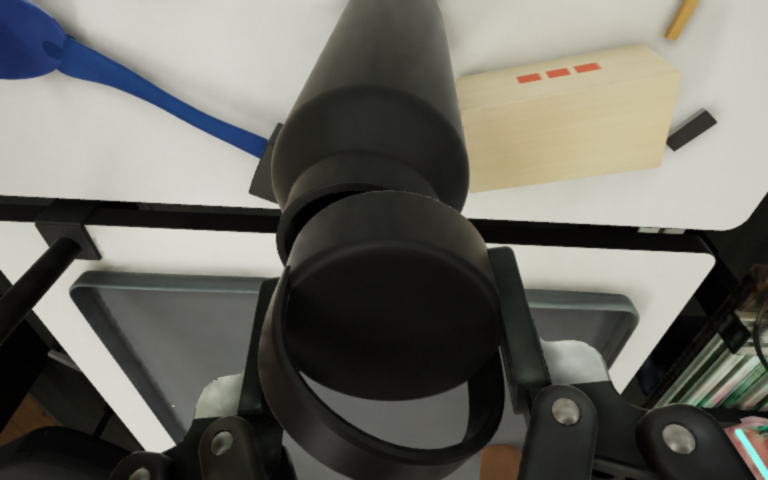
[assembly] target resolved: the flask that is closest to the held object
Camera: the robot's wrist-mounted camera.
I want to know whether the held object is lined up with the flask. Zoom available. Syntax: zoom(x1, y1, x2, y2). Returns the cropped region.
zoom(100, 20, 560, 480)
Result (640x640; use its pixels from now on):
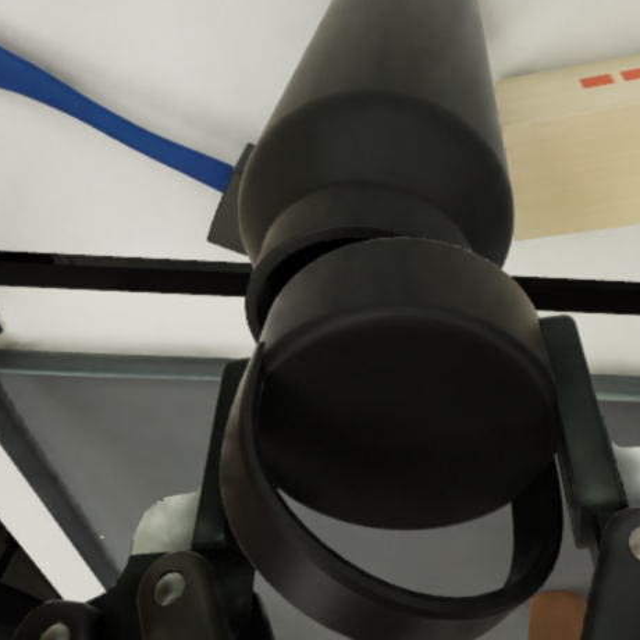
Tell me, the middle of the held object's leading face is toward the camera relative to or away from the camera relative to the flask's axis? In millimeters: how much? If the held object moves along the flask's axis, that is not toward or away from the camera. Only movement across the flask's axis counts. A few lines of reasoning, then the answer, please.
Leading end at [403, 356], flask at [361, 324]
Gap along the axis ≈ 6.9 mm
Pushed straight on, it lands at [404, 334]
Its miss has a component of 6.2 px away from the camera
Scale that way ≈ 3.25 px/mm
Offset = 6.2 / 3.25 = 1.9 mm
Answer: away, 1.9 mm
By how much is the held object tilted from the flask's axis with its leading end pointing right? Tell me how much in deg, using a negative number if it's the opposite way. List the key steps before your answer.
Leading end at [403, 356]
50 mm back along its center line: [395, 579]
If it were straight, that would be at [389, 591]
The difference has a component of 4.2 px right
At about 6.62 px/mm, that's 4.2 / 6.62 = 0.6 mm
Its rear end leans asin(0.6 / 50) = 1° that way, so its leading end points left
Answer: -1
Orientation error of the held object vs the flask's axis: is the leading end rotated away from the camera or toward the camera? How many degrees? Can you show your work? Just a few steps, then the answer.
If it were straight, the held object would be seen about 46° from end-on
It's seen about 41° from end-on
Its rear end leans 46 - 41 = 5° toward the camera, so its leading end points away from the camera
Answer: away, 5 deg
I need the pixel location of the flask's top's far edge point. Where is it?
[356, 400]
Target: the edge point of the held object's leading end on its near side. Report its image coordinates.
[418, 236]
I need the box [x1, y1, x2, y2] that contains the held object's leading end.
[263, 236, 544, 448]
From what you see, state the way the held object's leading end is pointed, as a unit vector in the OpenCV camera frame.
[0.03, -0.60, 0.80]
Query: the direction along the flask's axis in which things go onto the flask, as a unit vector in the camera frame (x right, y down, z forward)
[0.05, -0.65, 0.75]
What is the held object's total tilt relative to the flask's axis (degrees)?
5 deg
